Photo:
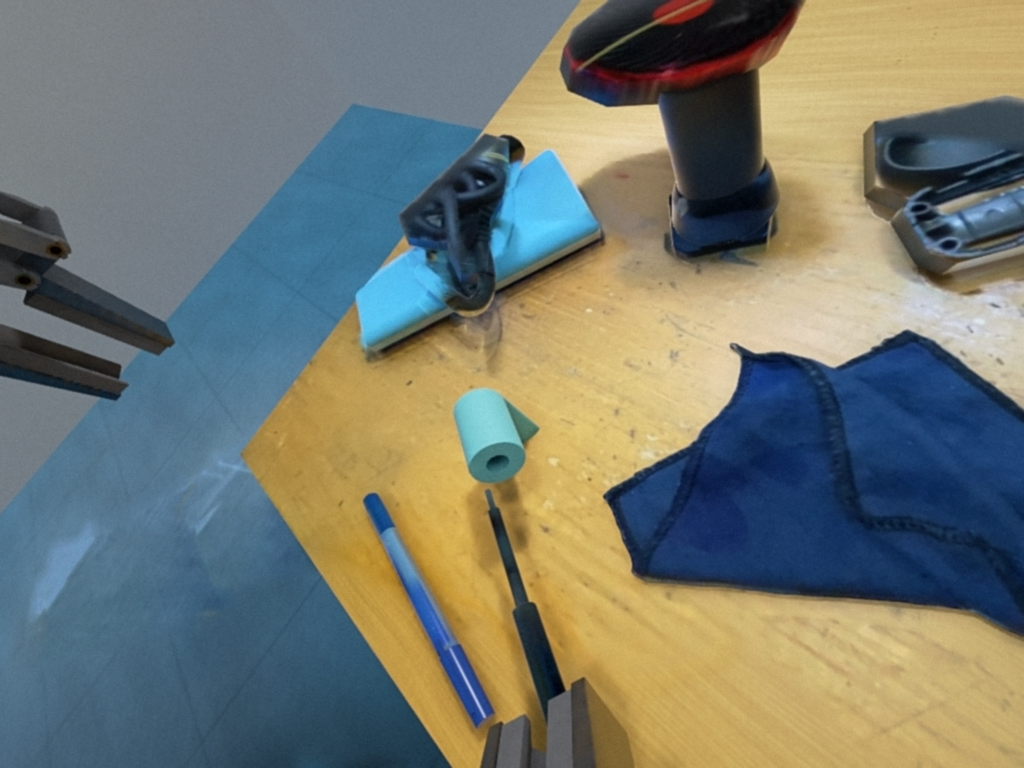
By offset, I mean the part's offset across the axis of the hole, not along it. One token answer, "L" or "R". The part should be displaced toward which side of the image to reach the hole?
R
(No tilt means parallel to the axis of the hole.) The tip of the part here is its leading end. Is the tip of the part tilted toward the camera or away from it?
toward
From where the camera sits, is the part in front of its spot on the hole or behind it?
behind
